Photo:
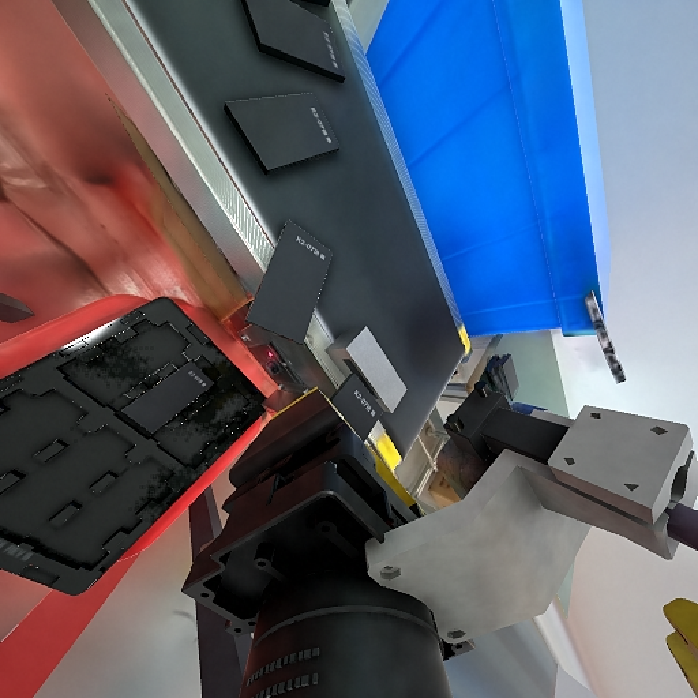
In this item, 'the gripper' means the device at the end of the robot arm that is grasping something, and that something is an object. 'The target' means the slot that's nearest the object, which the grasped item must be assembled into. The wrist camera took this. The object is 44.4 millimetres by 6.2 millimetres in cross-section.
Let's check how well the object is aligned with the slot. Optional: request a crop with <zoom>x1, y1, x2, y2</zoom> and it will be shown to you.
<zoom>280, 300, 420, 440</zoom>
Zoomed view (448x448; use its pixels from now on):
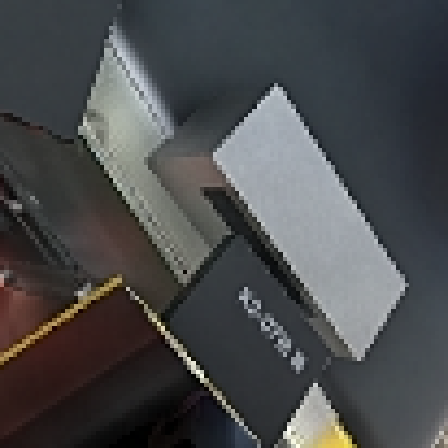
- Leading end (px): x=280, y=293
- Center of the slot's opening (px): x=260, y=255
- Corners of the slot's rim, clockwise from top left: x=199, y=188, x=224, y=188, x=318, y=318, x=292, y=313
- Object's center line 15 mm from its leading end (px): x=250, y=336
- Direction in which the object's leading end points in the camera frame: [0.56, -0.62, 0.55]
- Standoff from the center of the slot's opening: 5.5 mm
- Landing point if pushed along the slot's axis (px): x=291, y=278
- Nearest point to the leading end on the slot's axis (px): x=249, y=269

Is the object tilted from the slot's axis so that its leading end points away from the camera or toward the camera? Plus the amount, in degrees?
4° away

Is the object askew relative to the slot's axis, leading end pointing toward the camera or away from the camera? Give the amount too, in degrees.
4° away

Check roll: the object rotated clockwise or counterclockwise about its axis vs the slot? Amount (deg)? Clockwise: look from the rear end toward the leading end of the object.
6° counterclockwise
